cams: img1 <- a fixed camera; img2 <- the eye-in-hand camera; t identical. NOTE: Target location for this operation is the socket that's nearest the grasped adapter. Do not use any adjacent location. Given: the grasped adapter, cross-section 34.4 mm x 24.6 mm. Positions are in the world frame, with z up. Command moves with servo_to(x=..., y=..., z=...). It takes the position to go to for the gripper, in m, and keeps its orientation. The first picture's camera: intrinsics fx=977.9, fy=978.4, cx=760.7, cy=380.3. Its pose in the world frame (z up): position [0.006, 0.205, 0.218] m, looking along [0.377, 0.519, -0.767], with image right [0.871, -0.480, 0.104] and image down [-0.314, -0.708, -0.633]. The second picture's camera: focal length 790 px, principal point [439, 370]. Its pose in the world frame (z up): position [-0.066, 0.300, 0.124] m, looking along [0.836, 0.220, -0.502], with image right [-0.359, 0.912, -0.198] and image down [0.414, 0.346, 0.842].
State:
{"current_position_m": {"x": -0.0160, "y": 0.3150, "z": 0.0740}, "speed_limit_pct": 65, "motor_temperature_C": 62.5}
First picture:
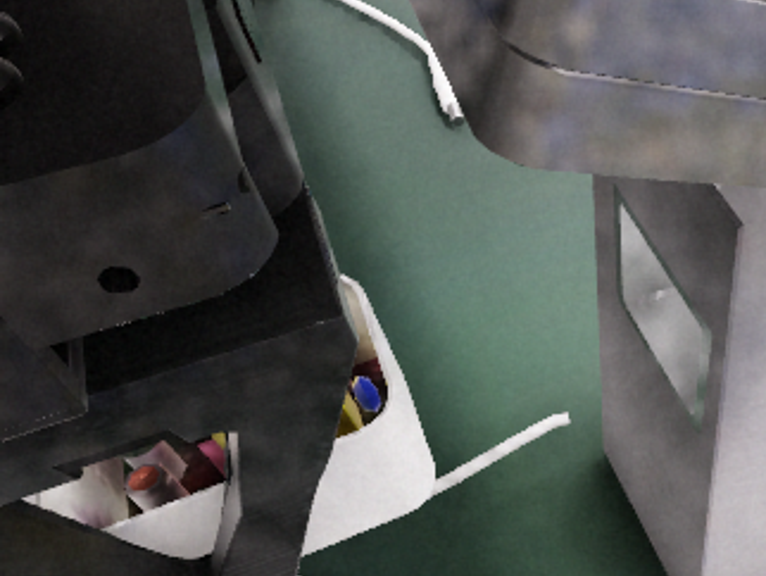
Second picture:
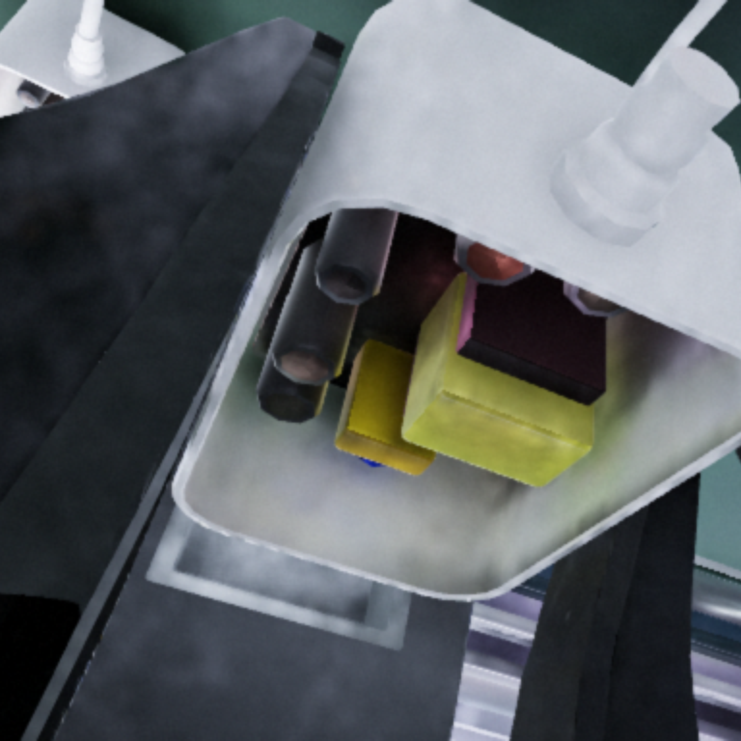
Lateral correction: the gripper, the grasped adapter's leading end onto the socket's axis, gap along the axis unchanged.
servo_to(x=-0.0159, y=0.3190, z=0.0676)
